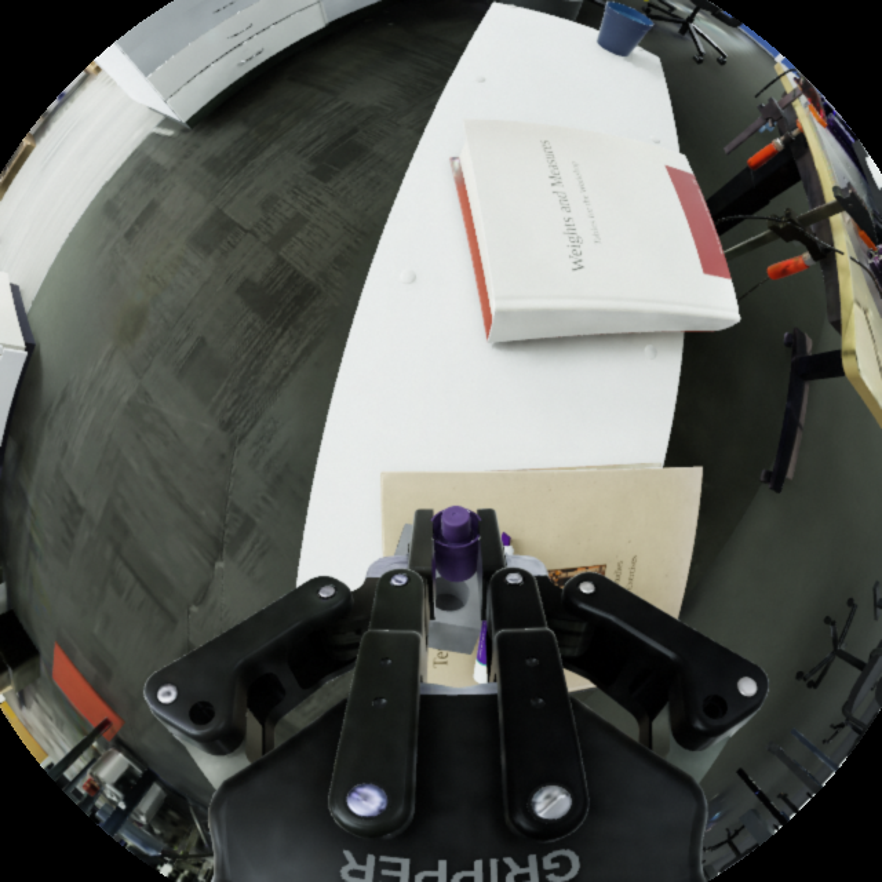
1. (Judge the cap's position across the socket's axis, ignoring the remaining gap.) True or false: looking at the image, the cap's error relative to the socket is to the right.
True
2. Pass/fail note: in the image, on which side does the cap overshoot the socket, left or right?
Right
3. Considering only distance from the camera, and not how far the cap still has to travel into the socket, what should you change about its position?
Move it farther from the camera
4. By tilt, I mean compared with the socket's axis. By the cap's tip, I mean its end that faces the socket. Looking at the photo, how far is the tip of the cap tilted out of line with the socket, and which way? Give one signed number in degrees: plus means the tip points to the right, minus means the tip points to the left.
6°
